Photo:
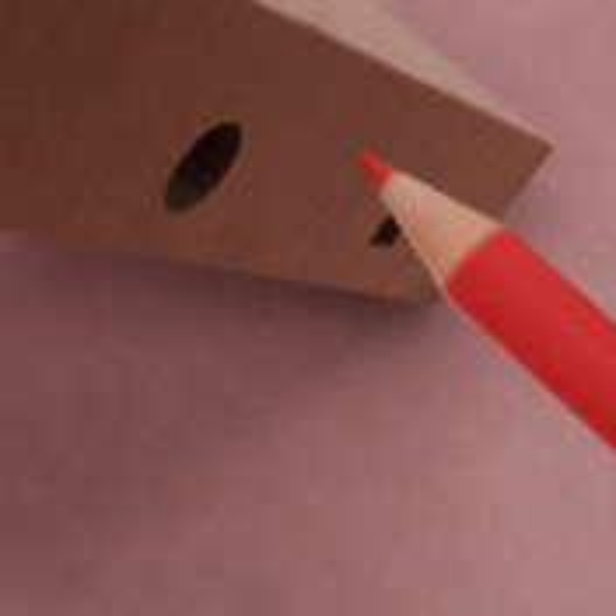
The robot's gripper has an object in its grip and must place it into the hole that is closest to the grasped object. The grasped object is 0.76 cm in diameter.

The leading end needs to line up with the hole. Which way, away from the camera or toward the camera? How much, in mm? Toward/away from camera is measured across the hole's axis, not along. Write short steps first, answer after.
Leading end at (360, 155), hole at (203, 168)
Gap along the axis ≈ 9.7 mm
Pushed straight in, it lands at (274, 85)
Its miss has a component of 4.8 px away from the camera
Scale that way ≈ 4.83 px/mm
Offset = 4.8 / 4.83 = 1.0 mm
So: Toward, 1.0 mm
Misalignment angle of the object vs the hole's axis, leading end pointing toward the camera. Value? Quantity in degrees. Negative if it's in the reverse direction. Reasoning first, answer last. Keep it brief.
Leading end at (360, 155)
20 mm back along its center line: (538, 318)
If it were straight, that would be at (545, 305)
The difference has a component of 2.9 px away from the camera
At about 3.01 px/mm, that's 2.9 / 3.01 = 1.0 mm
Its back end leans asin(1.0 / 20) = 3° that way, so its leading end points toward the camera
So: 3
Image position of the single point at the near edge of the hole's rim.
(184, 154)
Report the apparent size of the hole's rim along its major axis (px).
112 px
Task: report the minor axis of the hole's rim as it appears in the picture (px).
45 px
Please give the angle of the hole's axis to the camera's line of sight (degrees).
67°
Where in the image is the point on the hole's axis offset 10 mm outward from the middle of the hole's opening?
(290, 240)
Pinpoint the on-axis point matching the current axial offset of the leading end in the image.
(287, 238)
